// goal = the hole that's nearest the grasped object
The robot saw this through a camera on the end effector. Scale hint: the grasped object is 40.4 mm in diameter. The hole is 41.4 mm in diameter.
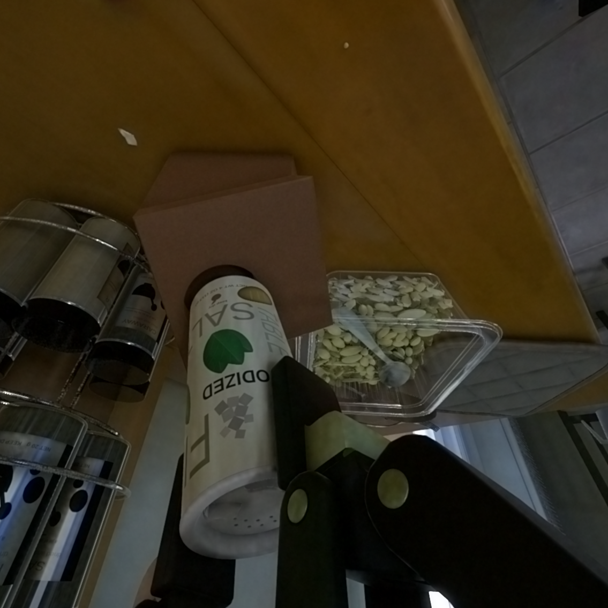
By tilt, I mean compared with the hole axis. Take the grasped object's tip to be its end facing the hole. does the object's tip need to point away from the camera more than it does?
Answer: yes
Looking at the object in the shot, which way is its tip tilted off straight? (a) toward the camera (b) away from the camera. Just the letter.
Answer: a
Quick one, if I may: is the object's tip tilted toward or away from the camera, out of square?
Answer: Toward
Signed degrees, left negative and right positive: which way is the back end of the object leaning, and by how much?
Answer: -9°
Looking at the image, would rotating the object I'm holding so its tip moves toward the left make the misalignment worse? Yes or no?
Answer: No
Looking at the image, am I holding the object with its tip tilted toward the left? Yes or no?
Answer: No
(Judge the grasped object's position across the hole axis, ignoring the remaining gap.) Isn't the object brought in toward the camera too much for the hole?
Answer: No
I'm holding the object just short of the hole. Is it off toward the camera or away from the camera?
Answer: It's off away from the camera.
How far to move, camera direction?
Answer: 1.0 mm toward the camera.
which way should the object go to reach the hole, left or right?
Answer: left
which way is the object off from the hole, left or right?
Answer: right
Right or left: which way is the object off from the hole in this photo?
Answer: It's off to the right.
